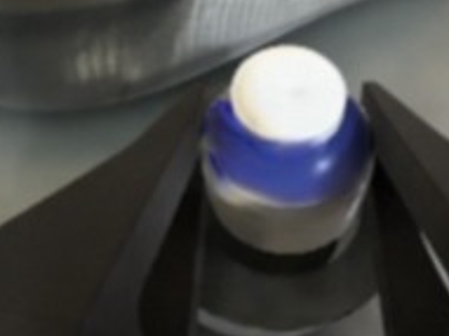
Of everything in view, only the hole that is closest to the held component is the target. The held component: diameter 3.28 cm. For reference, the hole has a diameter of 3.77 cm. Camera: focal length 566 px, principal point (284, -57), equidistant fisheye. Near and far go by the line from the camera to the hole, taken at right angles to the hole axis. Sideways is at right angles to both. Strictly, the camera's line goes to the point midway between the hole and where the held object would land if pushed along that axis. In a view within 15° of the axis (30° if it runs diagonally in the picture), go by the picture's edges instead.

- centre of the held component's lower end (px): (286, 180)
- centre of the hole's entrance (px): (279, 193)
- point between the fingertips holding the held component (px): (284, 106)
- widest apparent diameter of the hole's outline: 170 px
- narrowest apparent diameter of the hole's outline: 154 px
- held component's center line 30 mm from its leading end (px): (291, 101)
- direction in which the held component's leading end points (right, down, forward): [-0.02, 0.76, 0.65]
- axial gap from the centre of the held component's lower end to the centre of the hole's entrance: 9 mm
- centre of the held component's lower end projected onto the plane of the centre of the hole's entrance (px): (279, 194)
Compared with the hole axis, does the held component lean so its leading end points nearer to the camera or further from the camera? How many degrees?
nearer, 2°
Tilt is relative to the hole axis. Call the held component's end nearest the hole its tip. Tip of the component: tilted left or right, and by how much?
Right by 9°
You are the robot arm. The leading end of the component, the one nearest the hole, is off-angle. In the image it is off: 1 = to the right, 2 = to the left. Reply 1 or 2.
1
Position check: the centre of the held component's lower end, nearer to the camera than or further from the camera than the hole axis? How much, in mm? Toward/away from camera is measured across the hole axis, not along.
0 mm
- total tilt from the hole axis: 9°
